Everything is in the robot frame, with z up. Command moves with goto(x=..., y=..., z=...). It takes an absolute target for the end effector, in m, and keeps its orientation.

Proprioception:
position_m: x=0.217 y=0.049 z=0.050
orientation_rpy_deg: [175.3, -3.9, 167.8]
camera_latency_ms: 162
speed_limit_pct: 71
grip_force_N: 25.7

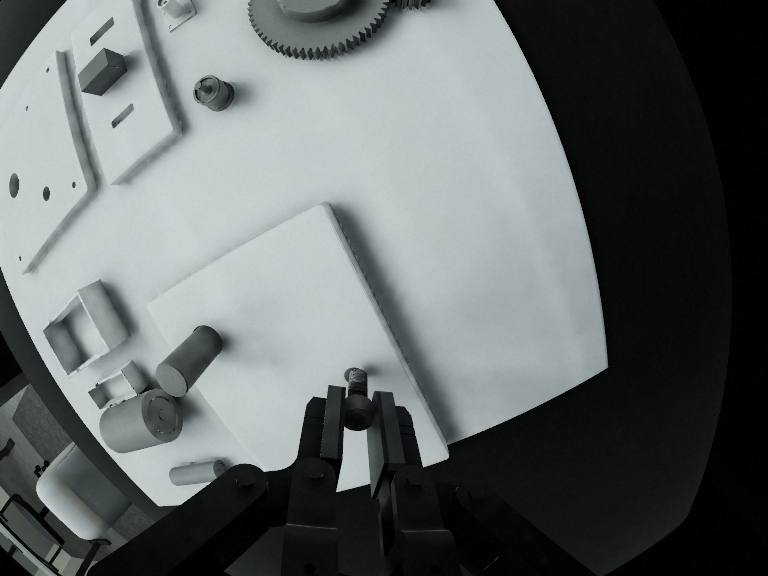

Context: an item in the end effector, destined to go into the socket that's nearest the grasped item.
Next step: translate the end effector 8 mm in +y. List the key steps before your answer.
Now at x=0.217 y=0.049 z=0.050
Move by x=0.000 y=0.008 z=0.000
x: 0.217 + 0.000 = 0.217
y: 0.049 + 0.008 = 0.057
z: 0.050 + 0.000 = 0.050
So: goto(x=0.217, y=0.057, z=0.050)
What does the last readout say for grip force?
25.7 N
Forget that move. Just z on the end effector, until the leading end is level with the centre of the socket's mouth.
goto(x=0.217, y=0.049, z=0.045)
